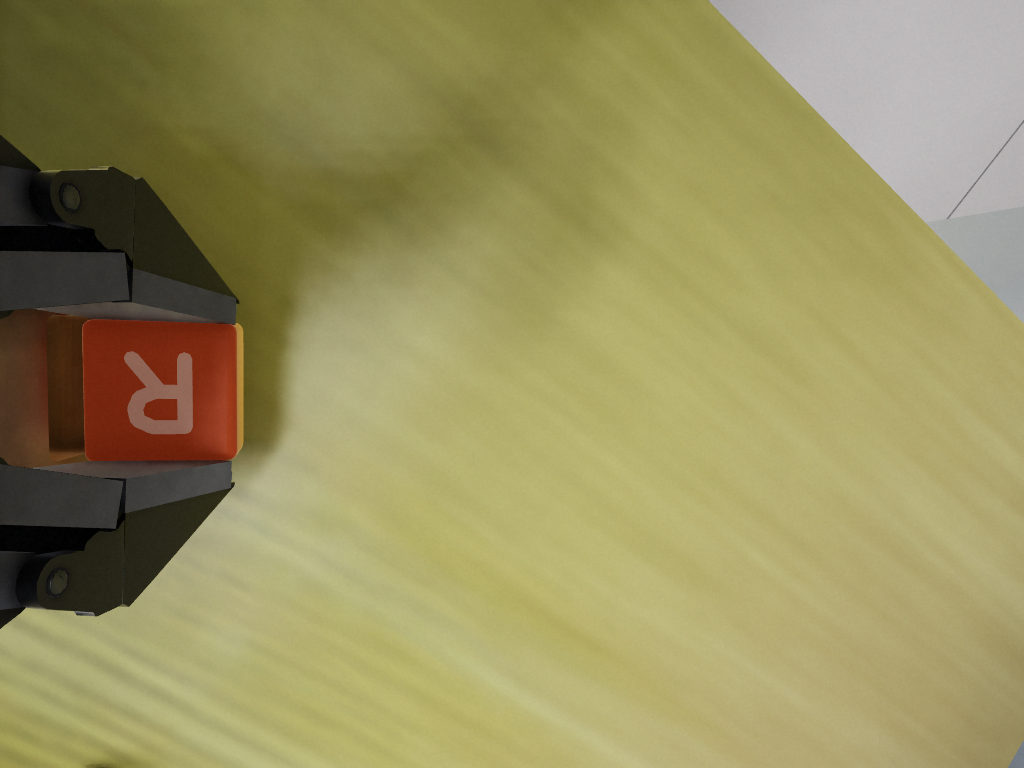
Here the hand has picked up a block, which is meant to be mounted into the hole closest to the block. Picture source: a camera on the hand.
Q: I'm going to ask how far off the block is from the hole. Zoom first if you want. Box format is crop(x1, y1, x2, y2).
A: crop(0, 230, 300, 530)
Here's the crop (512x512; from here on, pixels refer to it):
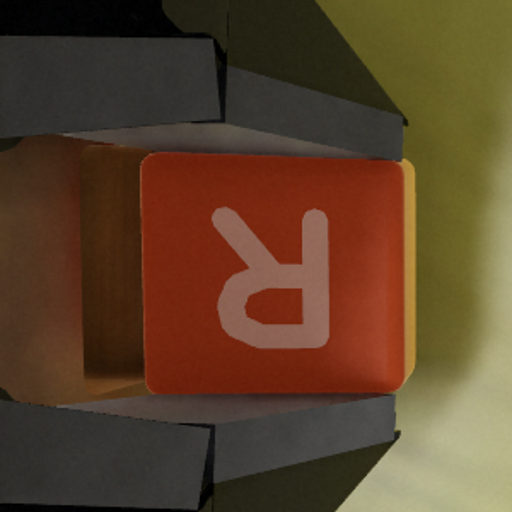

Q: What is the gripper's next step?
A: Swing the block's back end 15° towards the camera, pivoting on its leading end. Shift the block 3.3 mm away from the camera. Then slide it straight in.

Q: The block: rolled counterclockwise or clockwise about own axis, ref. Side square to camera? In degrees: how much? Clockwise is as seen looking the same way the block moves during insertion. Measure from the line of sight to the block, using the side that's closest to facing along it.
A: counterclockwise, 7°

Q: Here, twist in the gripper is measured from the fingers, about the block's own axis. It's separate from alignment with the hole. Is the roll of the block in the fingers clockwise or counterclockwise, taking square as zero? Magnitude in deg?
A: counterclockwise, 7°

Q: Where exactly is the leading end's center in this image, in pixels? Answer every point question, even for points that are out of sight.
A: (156, 270)

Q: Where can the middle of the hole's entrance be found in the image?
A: (121, 267)

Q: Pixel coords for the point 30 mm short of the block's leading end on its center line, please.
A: (401, 272)

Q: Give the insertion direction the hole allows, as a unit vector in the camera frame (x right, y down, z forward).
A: [-1.00, -0.03, 0.01]

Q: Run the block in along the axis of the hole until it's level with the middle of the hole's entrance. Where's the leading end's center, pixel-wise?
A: (104, 269)

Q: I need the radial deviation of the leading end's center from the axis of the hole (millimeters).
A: 3.3 mm
